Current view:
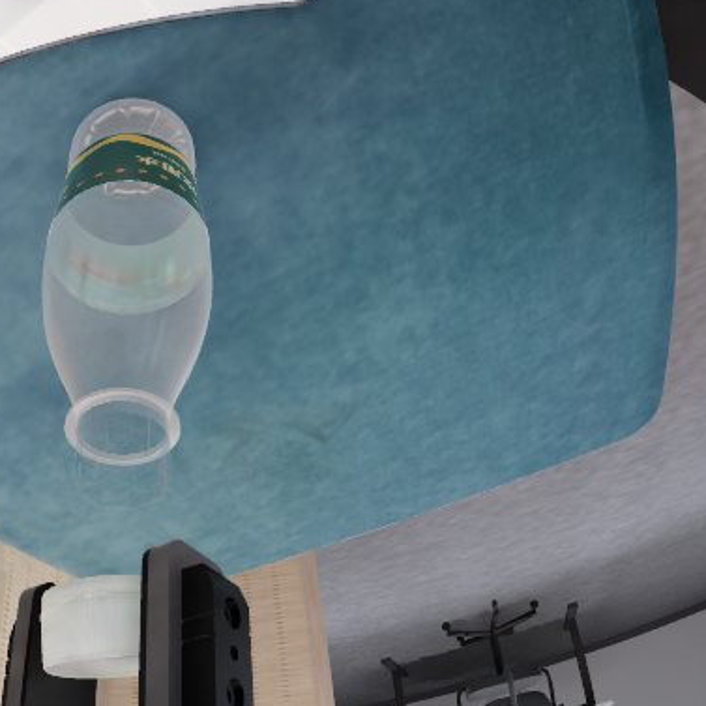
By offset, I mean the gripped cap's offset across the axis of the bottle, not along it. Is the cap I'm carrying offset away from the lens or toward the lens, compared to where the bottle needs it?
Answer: It's offset toward the lens.
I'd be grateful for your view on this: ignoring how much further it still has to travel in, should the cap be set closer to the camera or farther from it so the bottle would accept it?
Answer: farther
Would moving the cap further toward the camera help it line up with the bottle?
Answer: No
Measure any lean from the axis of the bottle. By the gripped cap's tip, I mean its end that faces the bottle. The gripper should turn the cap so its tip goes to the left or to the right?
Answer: So the tip goes to the right.
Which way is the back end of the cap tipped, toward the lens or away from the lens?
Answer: Away from the lens
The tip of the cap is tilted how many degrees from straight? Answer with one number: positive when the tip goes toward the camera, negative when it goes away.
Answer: +7°
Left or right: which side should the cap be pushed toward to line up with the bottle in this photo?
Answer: right
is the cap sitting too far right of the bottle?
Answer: no
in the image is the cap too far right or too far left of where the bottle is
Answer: too far left
